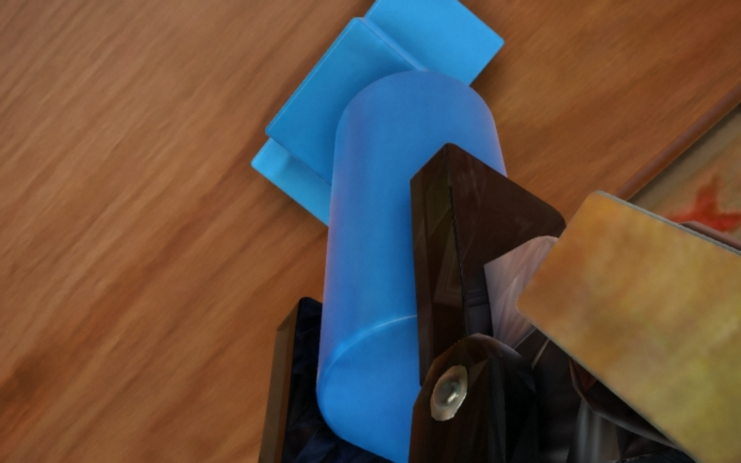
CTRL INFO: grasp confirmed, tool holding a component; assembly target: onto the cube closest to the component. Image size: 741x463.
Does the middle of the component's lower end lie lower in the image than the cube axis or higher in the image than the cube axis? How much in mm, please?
Lower, 2 mm
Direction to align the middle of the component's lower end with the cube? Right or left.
Left
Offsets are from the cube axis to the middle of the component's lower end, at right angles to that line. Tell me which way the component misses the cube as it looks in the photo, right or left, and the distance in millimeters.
Right, 10 millimeters
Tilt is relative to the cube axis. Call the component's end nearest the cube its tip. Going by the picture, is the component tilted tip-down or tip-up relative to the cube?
tip-up
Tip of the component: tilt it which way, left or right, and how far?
3° to the right
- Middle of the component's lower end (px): [415, 141]
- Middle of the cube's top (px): [367, 125]
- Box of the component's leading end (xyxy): [335, 69, 496, 206]
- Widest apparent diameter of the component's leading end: 160 px
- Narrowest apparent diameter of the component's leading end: 137 px
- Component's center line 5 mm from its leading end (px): [416, 156]
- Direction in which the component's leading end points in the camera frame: [0.01, -0.62, 0.78]
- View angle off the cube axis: 9°
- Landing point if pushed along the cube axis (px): [416, 135]
